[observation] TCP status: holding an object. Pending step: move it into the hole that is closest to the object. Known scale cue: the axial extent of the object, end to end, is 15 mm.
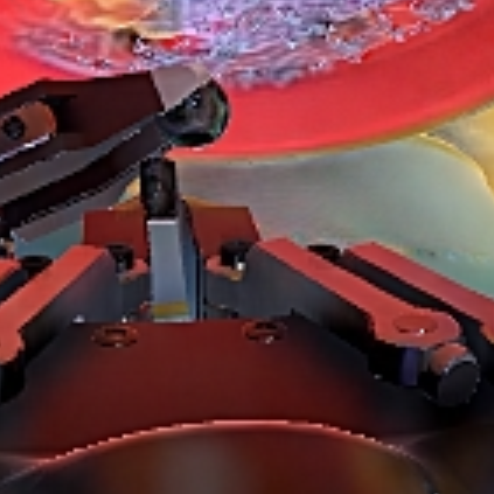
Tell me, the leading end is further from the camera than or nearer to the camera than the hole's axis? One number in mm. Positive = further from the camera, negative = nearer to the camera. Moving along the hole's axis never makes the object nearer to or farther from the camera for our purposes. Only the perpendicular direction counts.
-10

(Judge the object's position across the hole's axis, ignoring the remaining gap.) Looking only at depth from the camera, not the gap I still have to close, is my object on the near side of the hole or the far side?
It's on the near side.

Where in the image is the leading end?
(157, 152)

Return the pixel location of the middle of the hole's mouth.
(193, 139)

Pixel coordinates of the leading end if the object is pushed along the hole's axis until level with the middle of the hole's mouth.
(156, 123)

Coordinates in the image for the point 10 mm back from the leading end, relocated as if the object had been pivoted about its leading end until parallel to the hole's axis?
(158, 195)
